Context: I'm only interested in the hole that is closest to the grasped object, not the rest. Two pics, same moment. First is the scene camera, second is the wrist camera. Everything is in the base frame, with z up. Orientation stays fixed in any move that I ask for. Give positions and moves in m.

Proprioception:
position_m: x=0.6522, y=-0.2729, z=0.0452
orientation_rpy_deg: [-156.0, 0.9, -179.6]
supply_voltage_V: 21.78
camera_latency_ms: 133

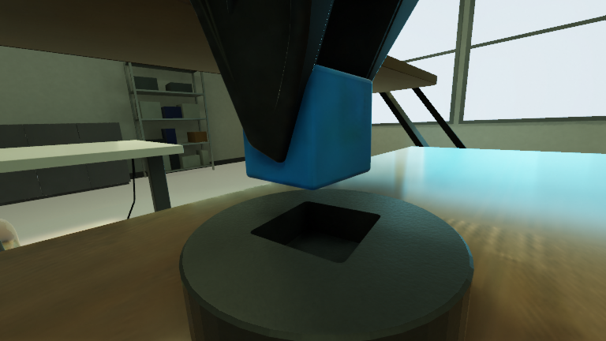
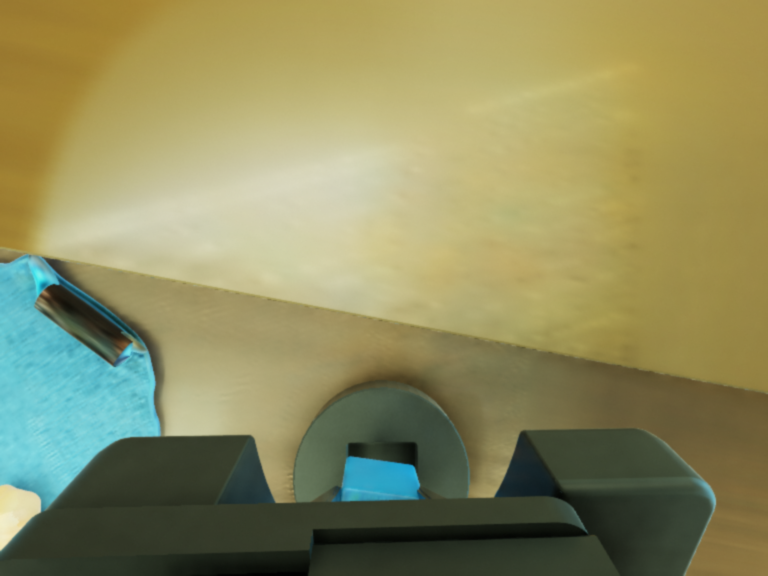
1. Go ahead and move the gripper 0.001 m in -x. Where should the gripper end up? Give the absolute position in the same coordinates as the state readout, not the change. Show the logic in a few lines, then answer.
Now at x=0.6522, y=-0.2729, z=0.0452
Move by x=-0.0010, y=0.0000, z=0.0000
x: 0.6522 - 0.0010 = 0.6512
y: -0.2729 + 0.0000 = -0.2729
z: 0.0452 + 0.0000 = 0.0452
So: x=0.6512, y=-0.2729, z=0.0452

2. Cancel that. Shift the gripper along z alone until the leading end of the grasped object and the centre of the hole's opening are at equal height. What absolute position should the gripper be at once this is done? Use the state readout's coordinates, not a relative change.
x=0.6522, y=-0.2729, z=0.0276

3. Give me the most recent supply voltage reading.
21.78 V
